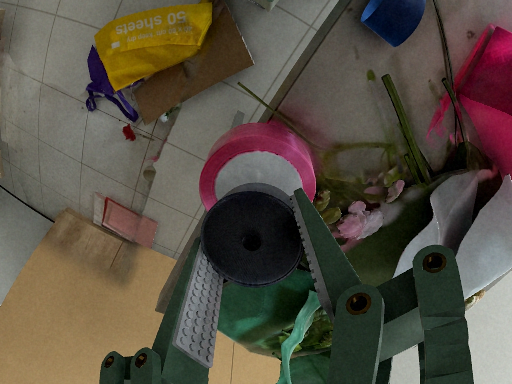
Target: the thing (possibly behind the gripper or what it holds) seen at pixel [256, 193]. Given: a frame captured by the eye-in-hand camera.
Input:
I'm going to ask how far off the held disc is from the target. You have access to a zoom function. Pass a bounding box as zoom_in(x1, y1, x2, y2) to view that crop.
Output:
zoom_in(170, 80, 370, 280)
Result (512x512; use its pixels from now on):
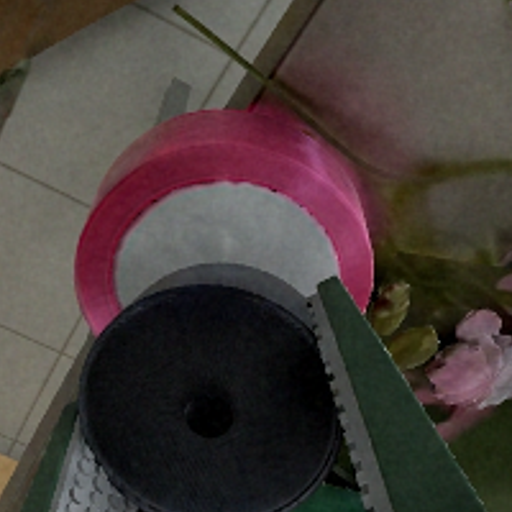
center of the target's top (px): [221, 291]
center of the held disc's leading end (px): [222, 376]
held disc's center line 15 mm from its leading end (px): [213, 402]
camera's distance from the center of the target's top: 16.1 cm
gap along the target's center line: 31 mm
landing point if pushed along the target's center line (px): [225, 291]

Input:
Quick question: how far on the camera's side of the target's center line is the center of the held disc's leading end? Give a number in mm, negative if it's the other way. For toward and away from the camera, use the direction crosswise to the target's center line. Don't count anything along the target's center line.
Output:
0

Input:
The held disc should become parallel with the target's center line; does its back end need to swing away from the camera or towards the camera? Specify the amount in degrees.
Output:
24° away

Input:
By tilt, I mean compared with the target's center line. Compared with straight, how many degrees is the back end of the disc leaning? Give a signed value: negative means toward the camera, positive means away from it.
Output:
-24°
